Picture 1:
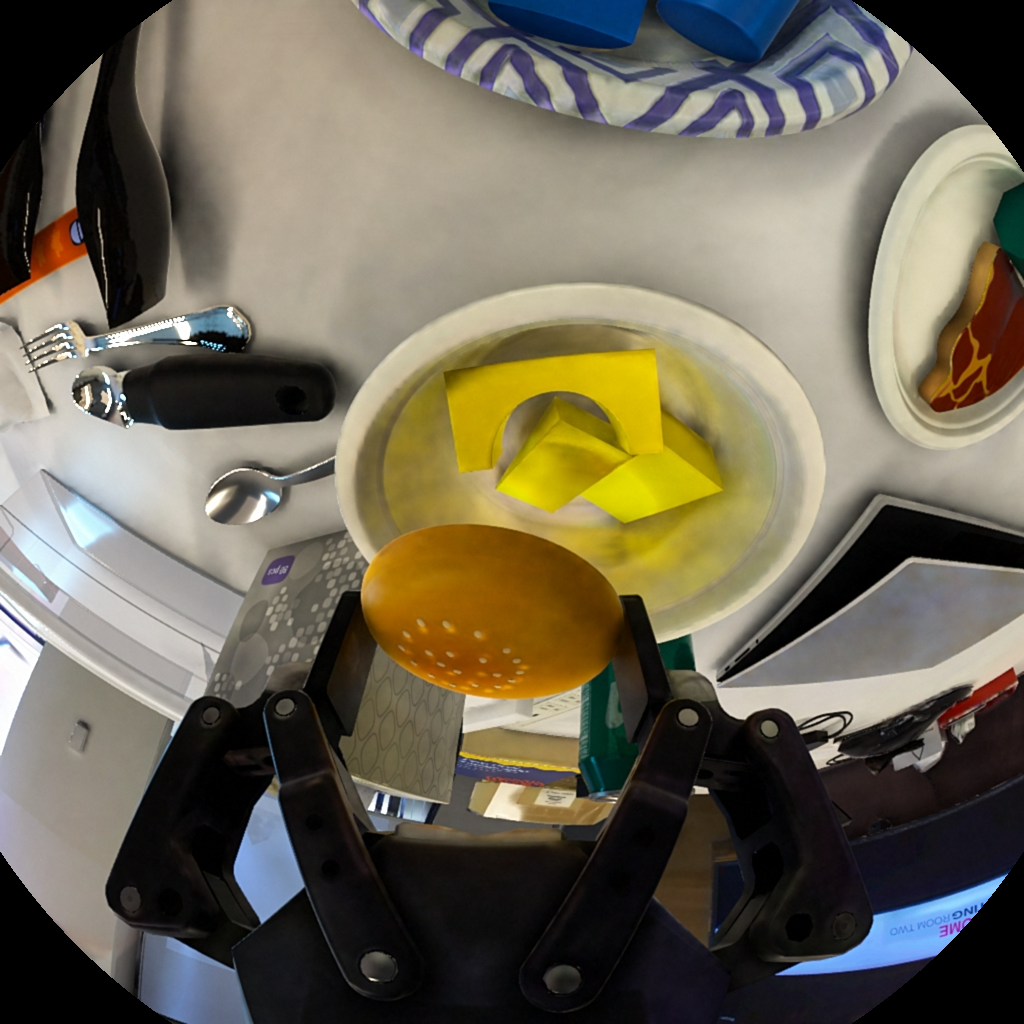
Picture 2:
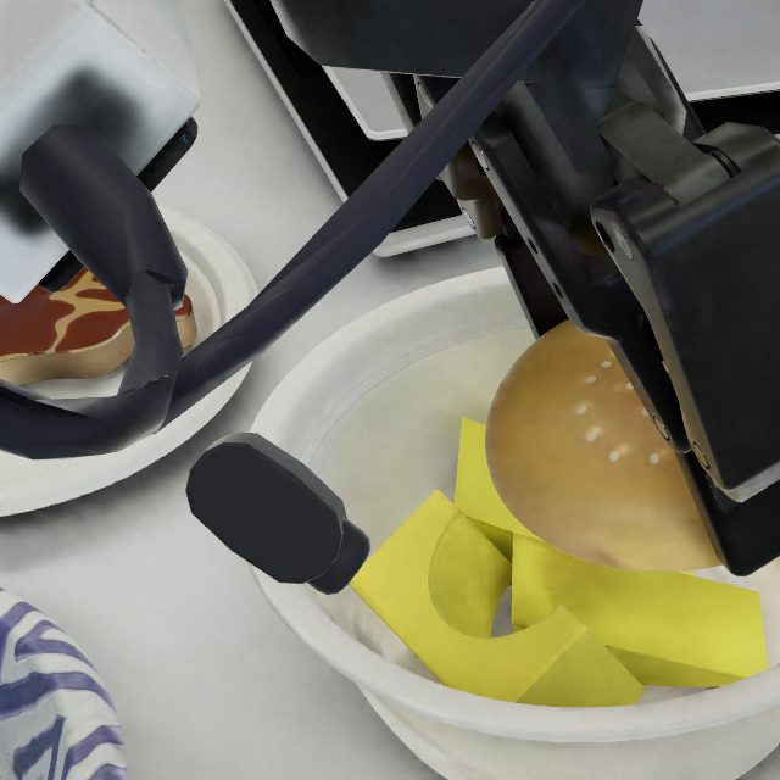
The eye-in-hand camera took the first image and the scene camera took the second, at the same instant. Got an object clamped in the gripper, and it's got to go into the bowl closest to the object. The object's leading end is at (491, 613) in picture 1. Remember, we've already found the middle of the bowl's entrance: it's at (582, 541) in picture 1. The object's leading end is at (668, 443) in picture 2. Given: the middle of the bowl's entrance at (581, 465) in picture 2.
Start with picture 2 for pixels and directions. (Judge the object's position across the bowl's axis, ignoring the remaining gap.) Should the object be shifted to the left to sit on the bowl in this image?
Yes
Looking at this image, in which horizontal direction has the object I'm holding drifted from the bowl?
To the right.
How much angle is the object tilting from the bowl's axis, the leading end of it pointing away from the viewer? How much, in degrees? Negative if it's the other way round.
1.5
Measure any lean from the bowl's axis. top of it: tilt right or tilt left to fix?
right
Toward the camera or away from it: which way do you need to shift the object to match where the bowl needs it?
Away
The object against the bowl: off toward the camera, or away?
toward the camera
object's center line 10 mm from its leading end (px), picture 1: (487, 643)
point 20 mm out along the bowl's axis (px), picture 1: (582, 597)
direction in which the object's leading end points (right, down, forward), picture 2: [0.11, 0.75, 0.65]
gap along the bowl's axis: 22.9 mm
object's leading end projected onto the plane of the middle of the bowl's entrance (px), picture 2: (666, 524)
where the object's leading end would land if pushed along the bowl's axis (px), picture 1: (500, 551)
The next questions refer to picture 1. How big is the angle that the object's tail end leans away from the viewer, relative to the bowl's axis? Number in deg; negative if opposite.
-2.7
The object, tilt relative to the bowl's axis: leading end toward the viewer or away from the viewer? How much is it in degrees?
2.7° away
